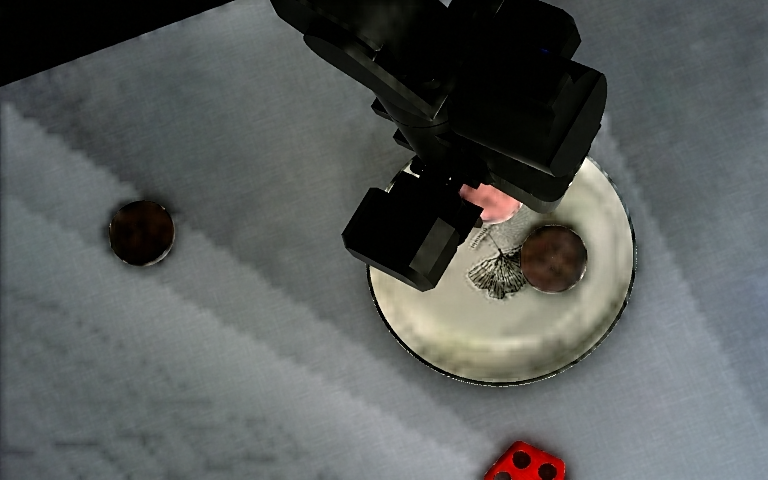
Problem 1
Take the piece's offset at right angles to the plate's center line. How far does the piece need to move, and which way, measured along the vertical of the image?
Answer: 37 mm toward the bottom

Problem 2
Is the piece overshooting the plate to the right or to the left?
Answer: left
